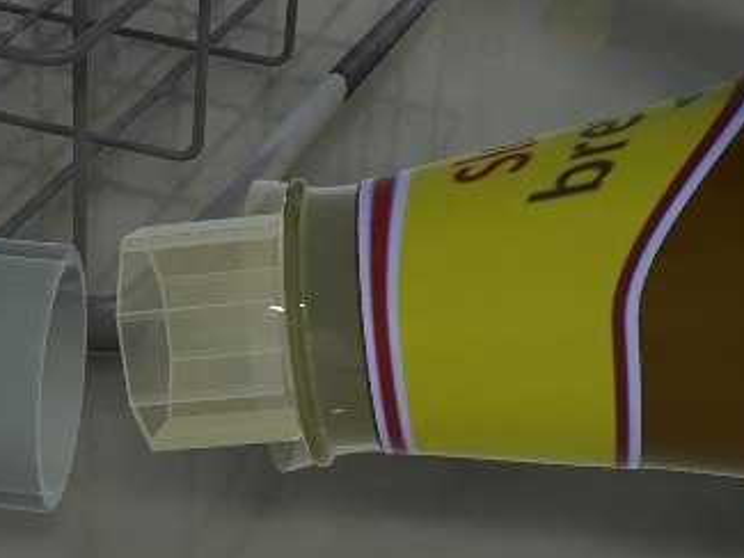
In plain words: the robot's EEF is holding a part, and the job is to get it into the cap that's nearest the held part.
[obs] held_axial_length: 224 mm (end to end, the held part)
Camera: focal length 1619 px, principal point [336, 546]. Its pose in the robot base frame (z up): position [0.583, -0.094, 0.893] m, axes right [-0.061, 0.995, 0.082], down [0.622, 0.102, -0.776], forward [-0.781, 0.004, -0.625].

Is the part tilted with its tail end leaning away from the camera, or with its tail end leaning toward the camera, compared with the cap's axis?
toward

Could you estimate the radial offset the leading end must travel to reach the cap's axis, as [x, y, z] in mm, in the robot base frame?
[0.3, 0.0, -6.8]

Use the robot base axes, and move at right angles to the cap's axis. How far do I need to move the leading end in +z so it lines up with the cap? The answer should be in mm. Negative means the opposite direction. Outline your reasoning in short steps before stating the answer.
Move down in the image ≈ 5.9 mm, along [0.54, 0.00, -0.84]
Move away from the camera ≈ 3.5 mm, along [-0.84, 0.00, -0.54]
z: 5.9 × -0.84 + 3.5 × -0.54 = -6.8 mm
So: -6.8

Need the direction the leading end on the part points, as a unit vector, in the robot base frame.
[0.01, -0.98, -0.22]

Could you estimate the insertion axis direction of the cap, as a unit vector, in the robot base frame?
[0.00, -1.00, 0.00]

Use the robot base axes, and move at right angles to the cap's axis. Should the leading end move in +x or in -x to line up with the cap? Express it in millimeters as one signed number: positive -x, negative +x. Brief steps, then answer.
Move down in the image ≈ 5.9 mm, along [0.54, 0.00, -0.84]
Move away from the camera ≈ 3.5 mm, along [-0.84, 0.00, -0.54]
x: 5.9 × 0.54 + 3.5 × -0.84 = 0.2 mm
So: -0.2

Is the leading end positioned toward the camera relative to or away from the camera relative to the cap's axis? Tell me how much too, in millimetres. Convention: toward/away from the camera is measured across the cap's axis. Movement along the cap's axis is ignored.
3.5 mm toward

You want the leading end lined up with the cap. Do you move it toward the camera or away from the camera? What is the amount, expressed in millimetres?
3.5 mm away

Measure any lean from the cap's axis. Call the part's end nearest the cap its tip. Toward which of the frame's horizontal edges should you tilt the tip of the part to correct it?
Toward the top edge

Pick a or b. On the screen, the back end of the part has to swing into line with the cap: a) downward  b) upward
a

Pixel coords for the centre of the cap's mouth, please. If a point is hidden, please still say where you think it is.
[63, 380]

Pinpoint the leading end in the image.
[146, 338]

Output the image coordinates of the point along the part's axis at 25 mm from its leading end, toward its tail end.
[358, 319]

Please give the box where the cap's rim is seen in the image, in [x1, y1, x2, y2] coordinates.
[39, 262, 84, 496]

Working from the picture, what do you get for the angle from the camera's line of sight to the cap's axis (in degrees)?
80

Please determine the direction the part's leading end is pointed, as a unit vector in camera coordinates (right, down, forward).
[-0.99, 0.07, 0.13]

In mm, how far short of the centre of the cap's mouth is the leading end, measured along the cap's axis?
9.8 mm

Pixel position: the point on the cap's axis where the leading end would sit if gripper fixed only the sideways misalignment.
[145, 388]

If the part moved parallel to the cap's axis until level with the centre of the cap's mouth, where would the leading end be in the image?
[62, 330]

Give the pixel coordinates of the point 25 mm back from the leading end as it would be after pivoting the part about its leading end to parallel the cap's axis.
[359, 360]

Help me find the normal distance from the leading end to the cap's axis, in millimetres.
6.8
